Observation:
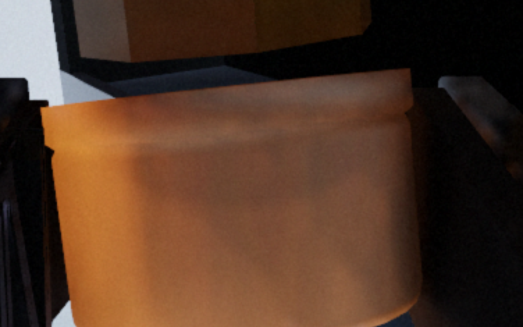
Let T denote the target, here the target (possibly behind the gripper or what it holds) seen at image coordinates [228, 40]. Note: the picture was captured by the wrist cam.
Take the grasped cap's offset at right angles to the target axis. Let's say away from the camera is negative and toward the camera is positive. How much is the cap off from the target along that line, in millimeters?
+3 mm
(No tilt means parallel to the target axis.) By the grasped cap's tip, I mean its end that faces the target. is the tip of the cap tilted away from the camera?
yes
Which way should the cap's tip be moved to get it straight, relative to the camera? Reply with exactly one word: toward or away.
toward
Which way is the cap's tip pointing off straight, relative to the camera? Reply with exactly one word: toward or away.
away
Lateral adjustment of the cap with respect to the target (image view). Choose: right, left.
Right
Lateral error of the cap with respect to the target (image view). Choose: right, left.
Left
